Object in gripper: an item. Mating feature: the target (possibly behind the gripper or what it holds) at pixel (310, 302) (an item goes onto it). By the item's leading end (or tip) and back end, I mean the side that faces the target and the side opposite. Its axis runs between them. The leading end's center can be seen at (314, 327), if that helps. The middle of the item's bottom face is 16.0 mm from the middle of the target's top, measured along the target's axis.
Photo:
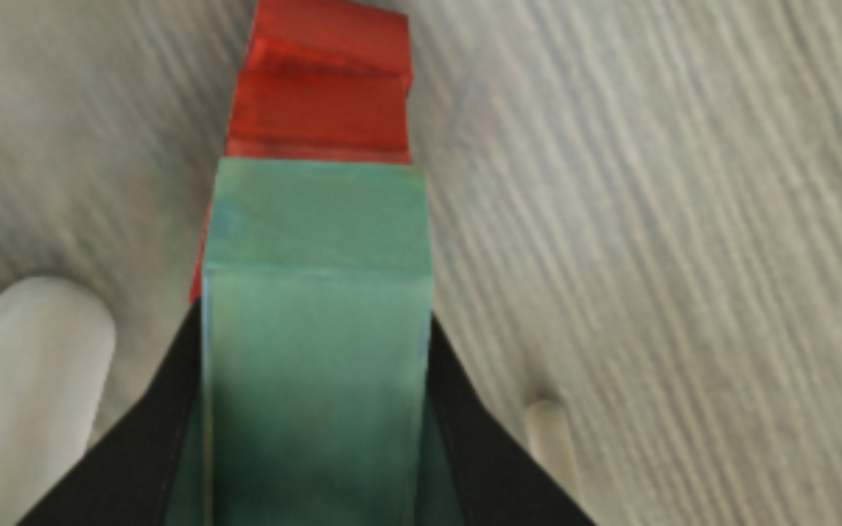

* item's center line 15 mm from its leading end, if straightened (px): (311, 384)
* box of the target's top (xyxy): [220, 137, 412, 452]
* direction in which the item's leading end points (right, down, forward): [0.09, -0.47, 0.88]
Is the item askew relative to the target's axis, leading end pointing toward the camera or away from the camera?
toward
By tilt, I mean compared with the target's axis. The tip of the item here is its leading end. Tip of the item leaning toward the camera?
Yes
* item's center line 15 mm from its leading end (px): (312, 390)
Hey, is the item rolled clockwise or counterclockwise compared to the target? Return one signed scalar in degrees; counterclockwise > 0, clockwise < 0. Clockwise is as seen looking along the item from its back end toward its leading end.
0
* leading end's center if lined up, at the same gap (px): (307, 357)
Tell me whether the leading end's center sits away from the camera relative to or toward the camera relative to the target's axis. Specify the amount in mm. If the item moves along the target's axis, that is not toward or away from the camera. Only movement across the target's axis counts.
5.8 mm toward
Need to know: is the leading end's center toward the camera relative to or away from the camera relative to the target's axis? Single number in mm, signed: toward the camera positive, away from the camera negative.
5.8
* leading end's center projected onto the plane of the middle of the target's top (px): (317, 273)
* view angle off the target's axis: 33°
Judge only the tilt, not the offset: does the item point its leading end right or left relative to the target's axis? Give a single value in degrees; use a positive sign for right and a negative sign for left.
-1
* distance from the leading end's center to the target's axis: 5.9 mm
